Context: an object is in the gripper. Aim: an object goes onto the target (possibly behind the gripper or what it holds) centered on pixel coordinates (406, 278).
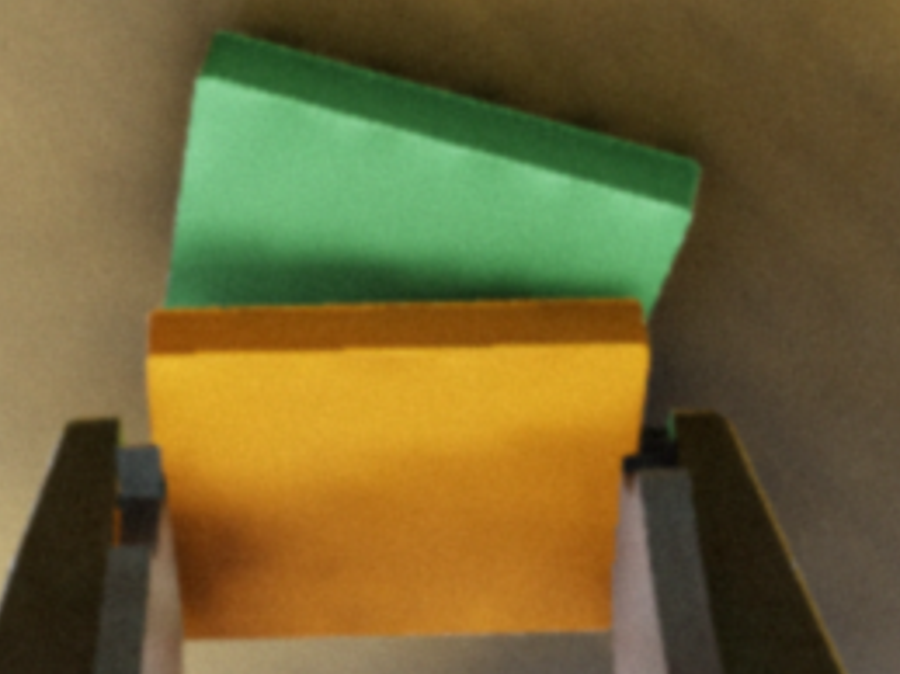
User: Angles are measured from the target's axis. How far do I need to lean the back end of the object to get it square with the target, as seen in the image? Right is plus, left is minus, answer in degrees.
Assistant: -14°
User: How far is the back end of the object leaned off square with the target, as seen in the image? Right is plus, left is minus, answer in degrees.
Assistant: 14°
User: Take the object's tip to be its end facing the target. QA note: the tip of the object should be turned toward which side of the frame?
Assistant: Right
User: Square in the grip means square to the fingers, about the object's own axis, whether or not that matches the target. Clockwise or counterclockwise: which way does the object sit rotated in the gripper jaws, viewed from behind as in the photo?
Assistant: Clockwise
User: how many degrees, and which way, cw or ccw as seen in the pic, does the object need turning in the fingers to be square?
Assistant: 2° ccw
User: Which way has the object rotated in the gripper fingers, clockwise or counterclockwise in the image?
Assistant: Clockwise
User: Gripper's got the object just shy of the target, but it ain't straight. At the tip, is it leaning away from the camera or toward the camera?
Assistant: Away
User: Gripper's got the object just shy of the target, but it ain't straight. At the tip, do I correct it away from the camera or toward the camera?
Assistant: Toward
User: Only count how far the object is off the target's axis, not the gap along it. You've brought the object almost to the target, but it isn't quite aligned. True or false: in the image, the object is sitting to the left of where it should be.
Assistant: False
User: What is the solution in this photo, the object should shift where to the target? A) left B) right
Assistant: A
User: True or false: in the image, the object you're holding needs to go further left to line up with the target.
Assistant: True
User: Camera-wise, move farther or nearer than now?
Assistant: Nearer
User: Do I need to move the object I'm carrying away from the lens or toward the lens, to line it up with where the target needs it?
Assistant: I need to move it toward the lens.
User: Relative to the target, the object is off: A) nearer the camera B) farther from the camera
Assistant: B
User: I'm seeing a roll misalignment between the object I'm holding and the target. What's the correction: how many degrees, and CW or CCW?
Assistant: 8° CW
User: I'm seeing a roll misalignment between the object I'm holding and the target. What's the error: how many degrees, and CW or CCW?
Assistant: 8° CCW
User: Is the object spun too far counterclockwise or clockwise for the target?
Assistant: Counterclockwise
